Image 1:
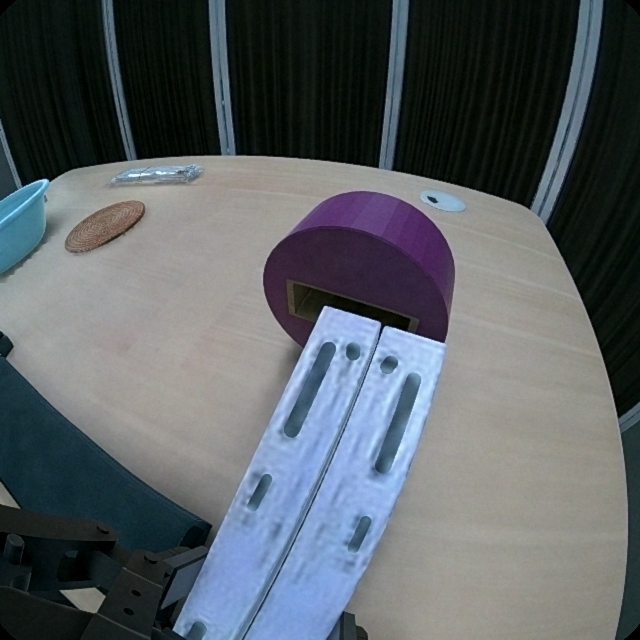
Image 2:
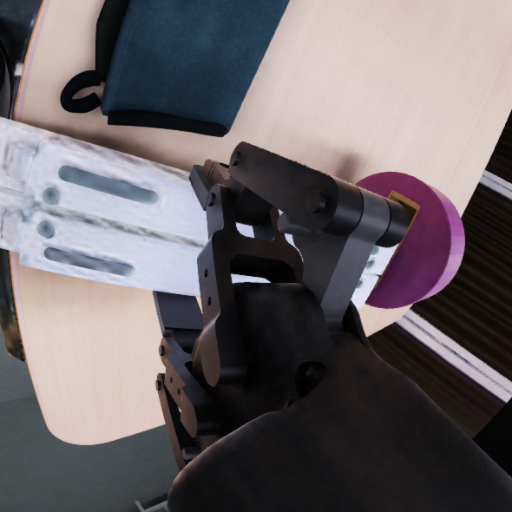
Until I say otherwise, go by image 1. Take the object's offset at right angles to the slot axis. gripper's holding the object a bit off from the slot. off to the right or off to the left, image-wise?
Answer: to the right
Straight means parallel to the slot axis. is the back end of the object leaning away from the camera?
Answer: yes
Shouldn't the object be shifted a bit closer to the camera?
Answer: No
